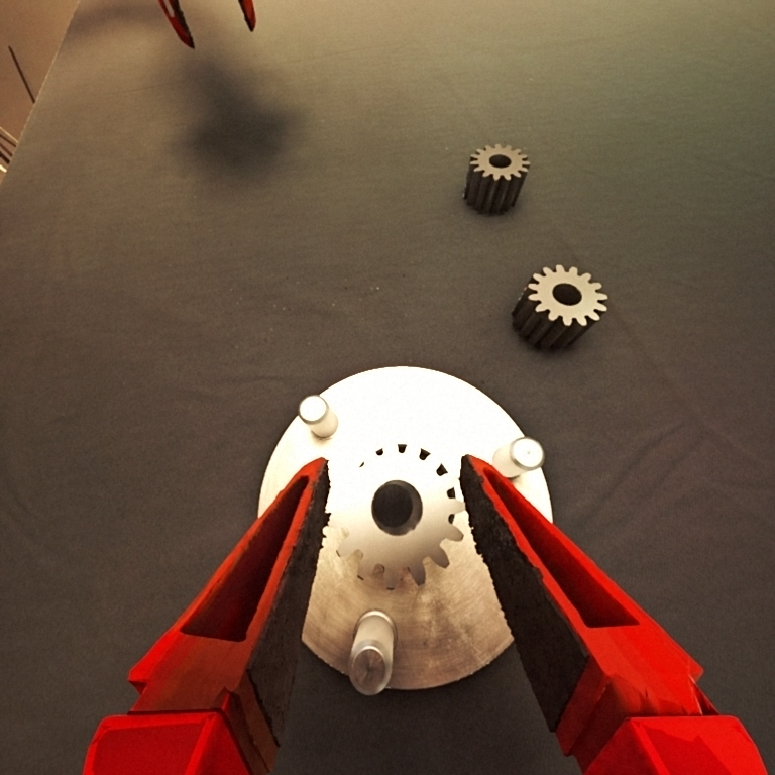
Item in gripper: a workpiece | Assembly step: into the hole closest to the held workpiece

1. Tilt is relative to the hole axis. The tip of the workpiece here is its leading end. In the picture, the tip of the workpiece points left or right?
left

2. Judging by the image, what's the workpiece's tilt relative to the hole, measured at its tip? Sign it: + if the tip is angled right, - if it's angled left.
-3.8°

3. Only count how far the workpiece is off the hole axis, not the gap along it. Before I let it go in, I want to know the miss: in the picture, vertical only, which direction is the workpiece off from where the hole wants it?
Down

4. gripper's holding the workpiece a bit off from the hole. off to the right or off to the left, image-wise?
to the left

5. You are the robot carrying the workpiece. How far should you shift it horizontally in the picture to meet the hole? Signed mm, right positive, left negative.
+4.0 mm

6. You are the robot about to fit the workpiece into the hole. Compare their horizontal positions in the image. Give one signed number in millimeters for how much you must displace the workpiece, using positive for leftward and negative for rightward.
-4.0 mm
